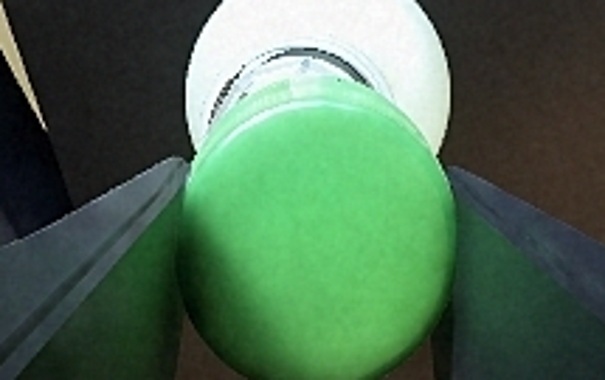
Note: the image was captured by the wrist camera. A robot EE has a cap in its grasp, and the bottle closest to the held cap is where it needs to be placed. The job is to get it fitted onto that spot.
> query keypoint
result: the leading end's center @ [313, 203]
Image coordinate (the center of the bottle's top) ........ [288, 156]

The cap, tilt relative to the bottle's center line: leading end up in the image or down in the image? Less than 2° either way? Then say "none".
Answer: none
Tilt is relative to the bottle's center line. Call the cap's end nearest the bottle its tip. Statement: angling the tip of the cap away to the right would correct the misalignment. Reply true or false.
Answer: true
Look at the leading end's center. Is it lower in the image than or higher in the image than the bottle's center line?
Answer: Lower
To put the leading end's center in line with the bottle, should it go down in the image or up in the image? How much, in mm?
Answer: 2.8 mm up
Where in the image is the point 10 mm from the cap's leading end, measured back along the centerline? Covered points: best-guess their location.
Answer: [316, 227]
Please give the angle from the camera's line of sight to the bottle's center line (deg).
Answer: 10
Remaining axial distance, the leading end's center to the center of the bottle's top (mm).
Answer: Unclear from nearly end-on: roughly 5 to 18 mm. A look from the side would settle it.
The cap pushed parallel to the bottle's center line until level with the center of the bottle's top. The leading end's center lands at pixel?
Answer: [318, 182]
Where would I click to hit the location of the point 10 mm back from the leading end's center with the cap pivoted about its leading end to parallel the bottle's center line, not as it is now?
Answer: [307, 226]
